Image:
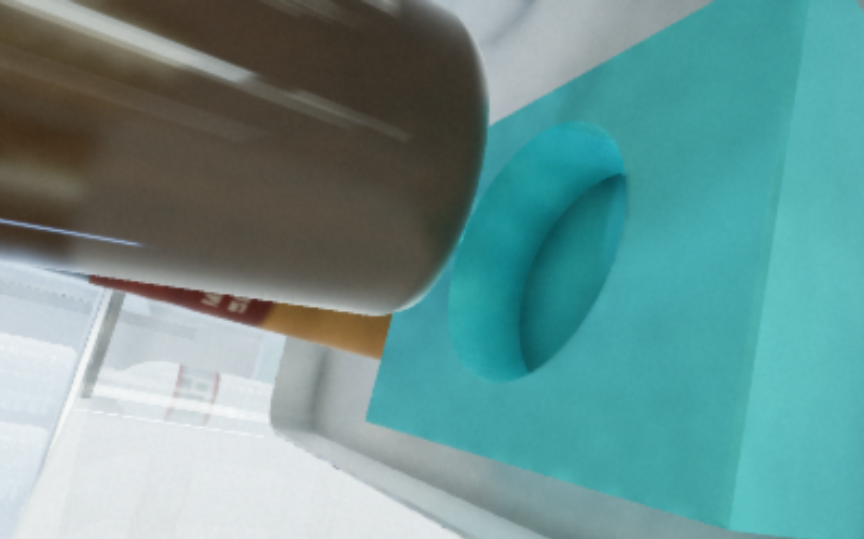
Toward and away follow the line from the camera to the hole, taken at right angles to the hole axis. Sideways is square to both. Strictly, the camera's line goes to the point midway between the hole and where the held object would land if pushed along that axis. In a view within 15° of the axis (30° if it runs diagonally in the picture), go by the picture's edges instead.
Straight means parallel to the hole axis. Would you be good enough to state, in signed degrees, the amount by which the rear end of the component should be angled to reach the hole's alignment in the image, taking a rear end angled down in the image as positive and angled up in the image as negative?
-9°
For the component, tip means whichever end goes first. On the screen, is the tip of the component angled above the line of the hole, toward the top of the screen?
Yes
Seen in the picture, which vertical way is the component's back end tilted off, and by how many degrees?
Down, 9°
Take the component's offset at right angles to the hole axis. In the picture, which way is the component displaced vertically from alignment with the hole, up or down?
Up
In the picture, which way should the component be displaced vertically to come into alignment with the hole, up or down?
Down
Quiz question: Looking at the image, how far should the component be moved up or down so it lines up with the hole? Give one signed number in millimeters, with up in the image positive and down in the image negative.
-4 mm
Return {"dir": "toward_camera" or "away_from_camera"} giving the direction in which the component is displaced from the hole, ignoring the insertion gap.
{"dir": "away_from_camera"}
